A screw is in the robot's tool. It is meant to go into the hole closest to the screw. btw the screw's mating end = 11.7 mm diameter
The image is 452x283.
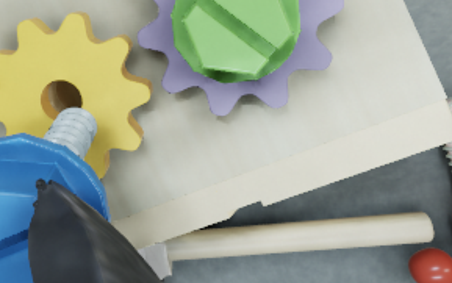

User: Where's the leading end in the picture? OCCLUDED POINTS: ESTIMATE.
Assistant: (79, 124)
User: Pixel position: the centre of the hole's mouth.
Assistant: (61, 101)
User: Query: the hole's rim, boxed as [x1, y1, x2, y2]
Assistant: [40, 80, 82, 122]
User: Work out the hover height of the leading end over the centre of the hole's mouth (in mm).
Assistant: 15 mm
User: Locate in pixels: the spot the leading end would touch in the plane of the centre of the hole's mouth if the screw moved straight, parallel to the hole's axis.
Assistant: (90, 111)
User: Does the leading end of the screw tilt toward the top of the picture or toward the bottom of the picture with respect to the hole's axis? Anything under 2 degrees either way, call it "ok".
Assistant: up
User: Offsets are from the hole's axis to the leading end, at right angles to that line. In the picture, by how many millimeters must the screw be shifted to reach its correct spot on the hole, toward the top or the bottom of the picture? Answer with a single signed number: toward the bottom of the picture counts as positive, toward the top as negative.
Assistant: -3 mm
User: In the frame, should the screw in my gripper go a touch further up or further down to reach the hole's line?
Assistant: up
